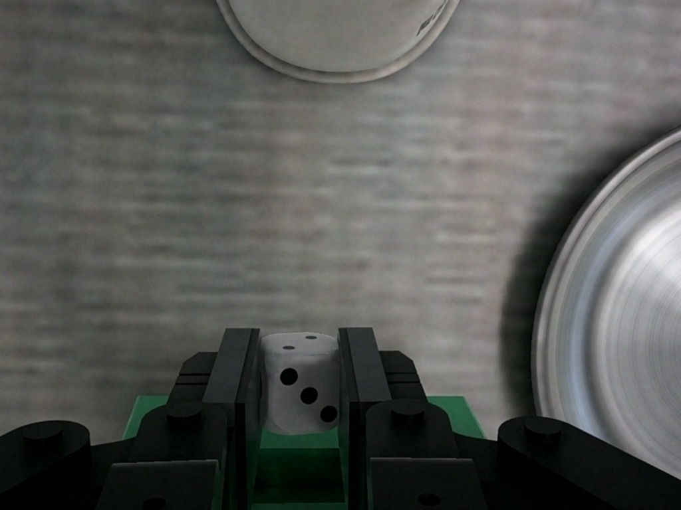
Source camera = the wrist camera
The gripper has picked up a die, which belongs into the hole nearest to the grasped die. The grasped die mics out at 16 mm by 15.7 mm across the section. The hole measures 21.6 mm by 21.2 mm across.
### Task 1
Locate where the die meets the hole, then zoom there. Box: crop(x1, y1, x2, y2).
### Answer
crop(140, 220, 430, 510)
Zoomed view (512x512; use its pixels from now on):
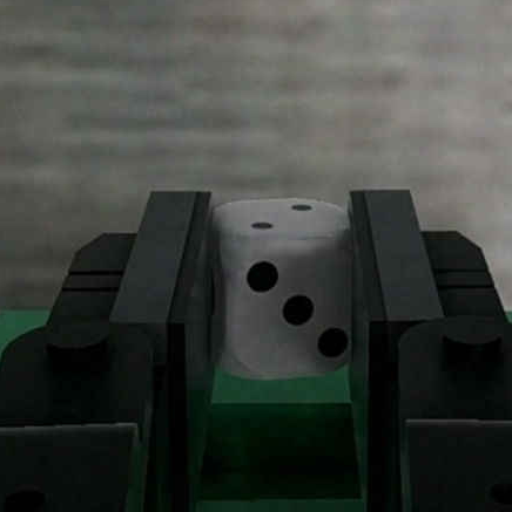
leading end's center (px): (278,353)
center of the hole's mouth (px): (279,448)
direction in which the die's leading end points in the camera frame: [-0.04, 0.98, 0.18]
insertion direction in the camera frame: [-0.04, 0.97, 0.26]
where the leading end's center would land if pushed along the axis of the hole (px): (275,450)
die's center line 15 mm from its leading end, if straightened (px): (282,228)
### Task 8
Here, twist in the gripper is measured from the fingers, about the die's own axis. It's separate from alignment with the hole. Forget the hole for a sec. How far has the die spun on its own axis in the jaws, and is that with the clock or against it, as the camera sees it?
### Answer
14 degrees against the clock
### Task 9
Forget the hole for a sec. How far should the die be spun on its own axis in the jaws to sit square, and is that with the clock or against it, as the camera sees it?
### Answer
14 degrees with the clock
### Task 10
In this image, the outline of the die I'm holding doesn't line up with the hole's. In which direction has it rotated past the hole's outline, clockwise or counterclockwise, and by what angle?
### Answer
Counterclockwise, 12°.
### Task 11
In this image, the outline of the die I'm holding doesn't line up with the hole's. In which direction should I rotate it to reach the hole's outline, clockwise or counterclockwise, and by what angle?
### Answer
Clockwise, 12°.
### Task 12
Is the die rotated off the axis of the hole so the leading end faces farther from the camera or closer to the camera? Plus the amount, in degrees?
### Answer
closer, 4°
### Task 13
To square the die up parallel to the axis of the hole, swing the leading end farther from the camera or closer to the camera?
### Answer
farther
